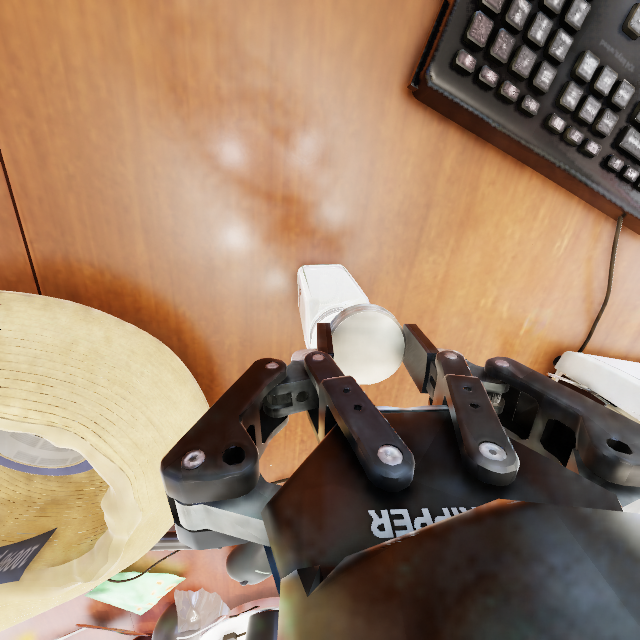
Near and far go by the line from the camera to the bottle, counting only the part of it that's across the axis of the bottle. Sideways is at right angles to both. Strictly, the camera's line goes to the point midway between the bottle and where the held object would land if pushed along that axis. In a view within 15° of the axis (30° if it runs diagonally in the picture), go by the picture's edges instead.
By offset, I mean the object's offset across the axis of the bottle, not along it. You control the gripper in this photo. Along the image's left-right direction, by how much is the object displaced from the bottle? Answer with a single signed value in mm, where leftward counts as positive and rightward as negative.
-10.1 mm
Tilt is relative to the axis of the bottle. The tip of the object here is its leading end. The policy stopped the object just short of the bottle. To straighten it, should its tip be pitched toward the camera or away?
Its tip should be pitched toward the camera.
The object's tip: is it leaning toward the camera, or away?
away
